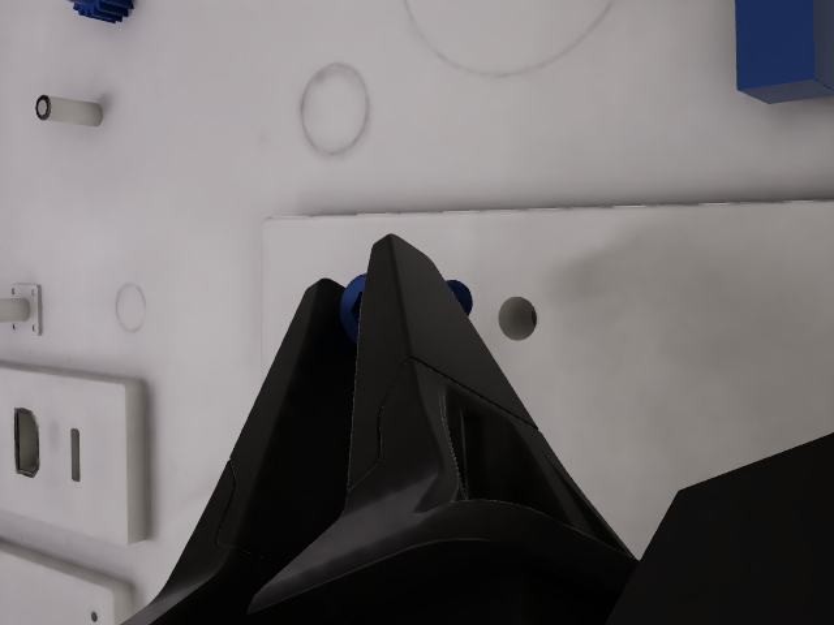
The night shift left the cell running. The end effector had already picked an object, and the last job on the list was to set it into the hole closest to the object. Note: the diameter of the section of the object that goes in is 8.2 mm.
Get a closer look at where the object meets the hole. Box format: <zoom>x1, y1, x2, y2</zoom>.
<zoom>410, 230, 580, 400</zoom>
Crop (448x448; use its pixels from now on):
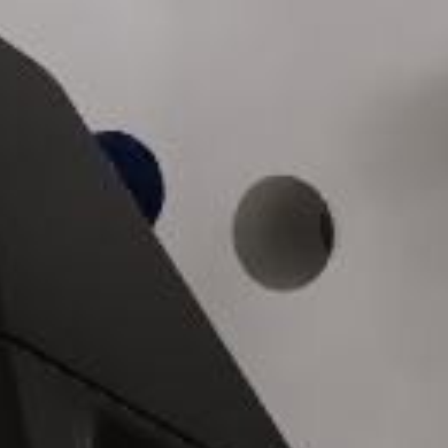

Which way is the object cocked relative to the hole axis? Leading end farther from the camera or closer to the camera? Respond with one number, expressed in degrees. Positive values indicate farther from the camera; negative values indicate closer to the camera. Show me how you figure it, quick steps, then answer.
Leading end at (115, 187)
10 mm back along its center line: (42, 196)
If it were straight, that would be at (32, 193)
The difference has a component of 8.9 px closer to the camera
At about 11.85 px/mm, that's 8.9 / 11.85 = 0.8 mm
Its back end leans asin(0.8 / 10) = 5° that way, so its leading end points farther from the camera
Final answer: 5

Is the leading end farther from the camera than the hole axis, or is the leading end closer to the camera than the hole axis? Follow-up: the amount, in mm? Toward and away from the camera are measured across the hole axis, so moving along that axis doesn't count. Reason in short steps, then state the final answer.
Leading end at (115, 187), hole at (281, 233)
Gap along the axis ≈ 22.1 mm
Pushed straight in, it lands at (273, 177)
Its miss has a component of 3.2 px farther from the camera
Scale that way ≈ 11.01 px/mm
Offset = 3.2 / 11.01 = 0.3 mm
Final answer: farther, 0.3 mm
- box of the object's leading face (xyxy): [66, 130, 165, 244]
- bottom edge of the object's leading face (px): (121, 245)
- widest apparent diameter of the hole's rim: 115 px
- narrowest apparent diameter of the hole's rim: 99 px
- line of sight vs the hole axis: 31°
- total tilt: 5°
